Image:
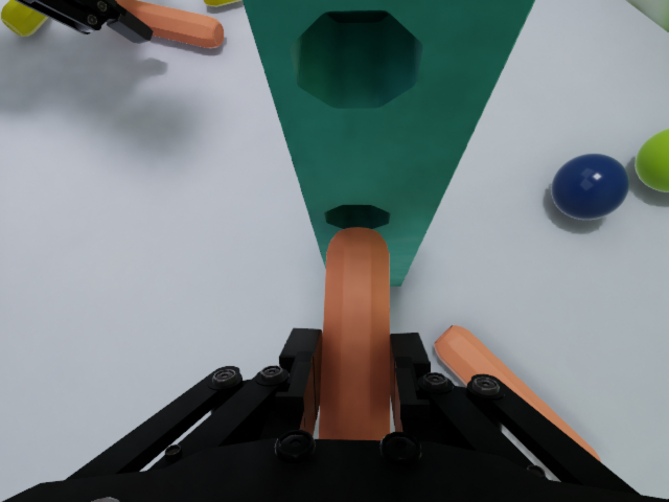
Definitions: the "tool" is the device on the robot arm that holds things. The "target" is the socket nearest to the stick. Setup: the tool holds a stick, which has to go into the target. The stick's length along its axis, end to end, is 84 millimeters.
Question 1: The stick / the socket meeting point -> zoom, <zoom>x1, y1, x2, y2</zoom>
<zoom>200, 190, 510, 500</zoom>
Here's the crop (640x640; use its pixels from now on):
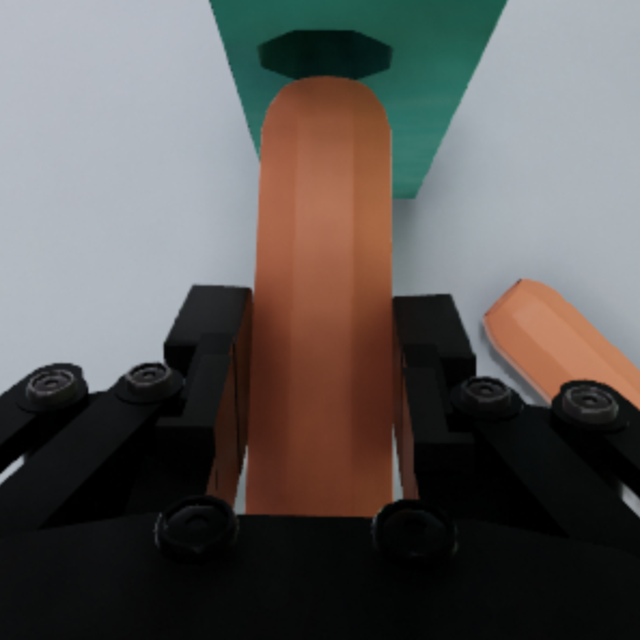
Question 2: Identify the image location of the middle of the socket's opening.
(324,57)
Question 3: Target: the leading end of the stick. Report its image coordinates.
(326,91)
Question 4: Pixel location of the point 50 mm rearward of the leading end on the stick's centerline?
(320,447)
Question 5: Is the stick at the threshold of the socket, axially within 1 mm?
no
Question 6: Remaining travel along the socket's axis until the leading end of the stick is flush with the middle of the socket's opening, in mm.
4.4 mm
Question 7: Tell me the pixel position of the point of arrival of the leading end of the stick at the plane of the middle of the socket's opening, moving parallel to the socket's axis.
(327,64)
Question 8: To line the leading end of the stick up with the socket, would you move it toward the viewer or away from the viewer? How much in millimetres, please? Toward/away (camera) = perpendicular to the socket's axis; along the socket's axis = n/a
toward, 2.7 mm
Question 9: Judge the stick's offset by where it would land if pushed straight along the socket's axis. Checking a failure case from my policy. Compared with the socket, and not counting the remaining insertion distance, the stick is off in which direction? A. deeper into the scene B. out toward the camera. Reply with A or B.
A
